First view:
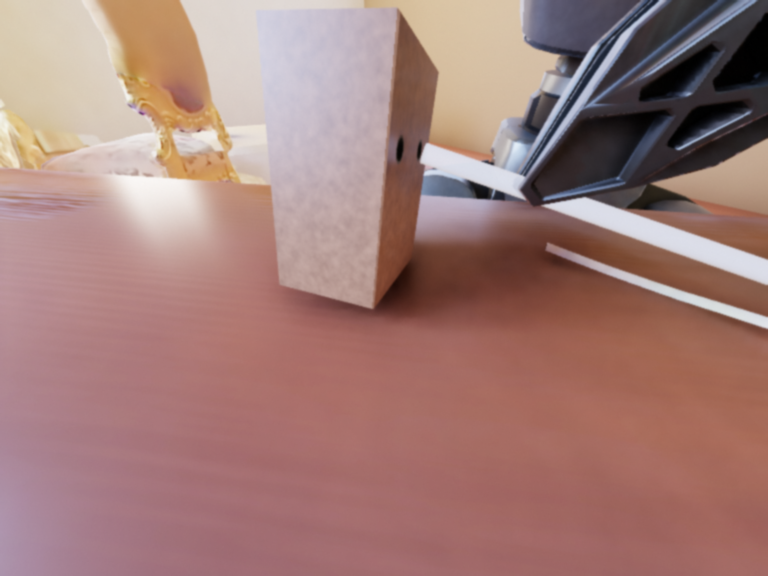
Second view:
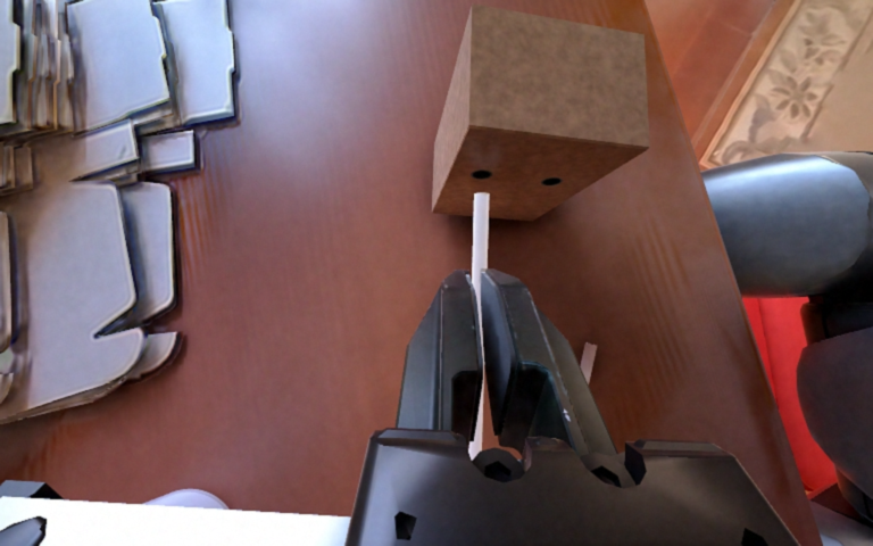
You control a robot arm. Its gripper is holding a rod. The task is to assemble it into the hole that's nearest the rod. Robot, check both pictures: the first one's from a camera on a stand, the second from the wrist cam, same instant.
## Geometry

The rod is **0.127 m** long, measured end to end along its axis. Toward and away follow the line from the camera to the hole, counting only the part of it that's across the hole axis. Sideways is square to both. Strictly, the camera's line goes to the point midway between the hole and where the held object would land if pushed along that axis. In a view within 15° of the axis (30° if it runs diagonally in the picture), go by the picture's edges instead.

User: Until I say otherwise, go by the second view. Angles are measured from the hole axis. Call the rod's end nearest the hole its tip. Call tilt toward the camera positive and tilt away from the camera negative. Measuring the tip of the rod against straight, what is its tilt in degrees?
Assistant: +12°
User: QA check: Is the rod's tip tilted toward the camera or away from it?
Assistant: The tip is tilted 12° toward the camera.
